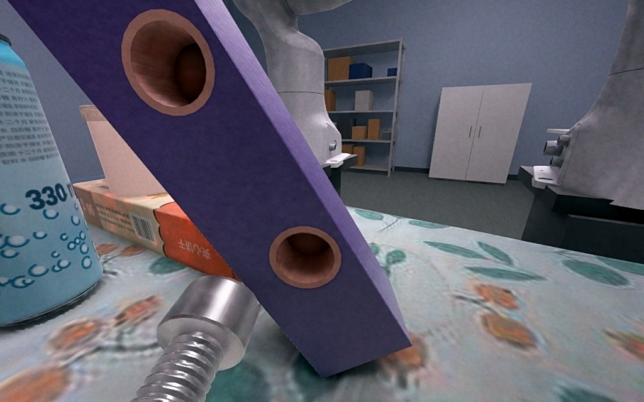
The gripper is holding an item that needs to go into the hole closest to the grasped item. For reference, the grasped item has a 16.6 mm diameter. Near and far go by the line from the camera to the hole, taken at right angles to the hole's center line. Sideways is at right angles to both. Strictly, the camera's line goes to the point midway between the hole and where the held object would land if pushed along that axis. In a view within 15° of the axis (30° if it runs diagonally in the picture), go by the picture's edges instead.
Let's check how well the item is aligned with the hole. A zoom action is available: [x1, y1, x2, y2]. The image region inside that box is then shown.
[150, 122, 430, 402]
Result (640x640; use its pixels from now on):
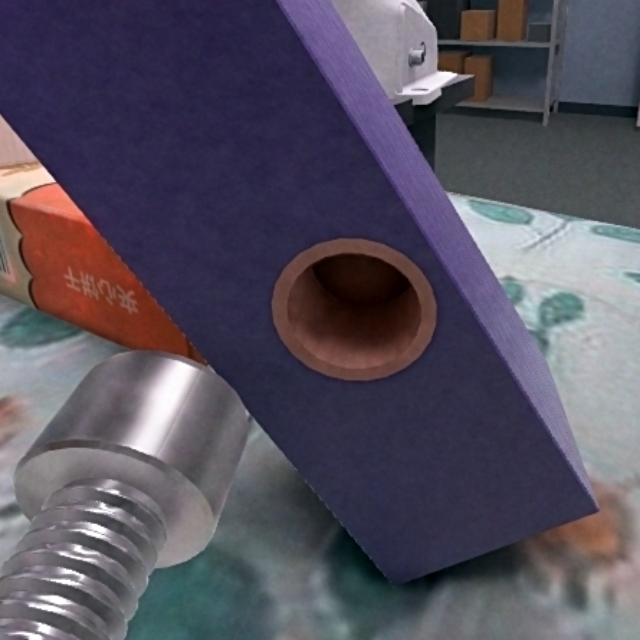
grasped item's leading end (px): (168, 409)
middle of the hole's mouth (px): (353, 313)
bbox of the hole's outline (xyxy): [286, 253, 420, 368]
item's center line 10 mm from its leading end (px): (113, 510)
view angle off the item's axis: 54.8 degrees
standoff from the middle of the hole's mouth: 28.8 mm
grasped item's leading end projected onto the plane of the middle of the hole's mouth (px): (253, 267)

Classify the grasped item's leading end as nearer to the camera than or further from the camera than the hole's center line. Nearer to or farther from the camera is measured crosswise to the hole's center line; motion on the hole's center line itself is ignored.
nearer

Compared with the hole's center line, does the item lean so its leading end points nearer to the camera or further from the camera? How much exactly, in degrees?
6.9 degrees nearer
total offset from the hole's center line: 16.8 mm
